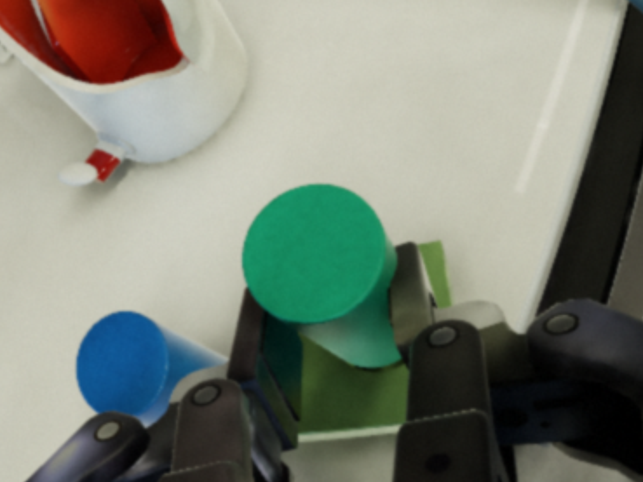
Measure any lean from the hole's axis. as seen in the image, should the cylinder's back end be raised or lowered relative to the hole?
it should be raised.

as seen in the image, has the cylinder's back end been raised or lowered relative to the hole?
it's been lowered.

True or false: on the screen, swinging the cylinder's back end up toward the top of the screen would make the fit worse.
False
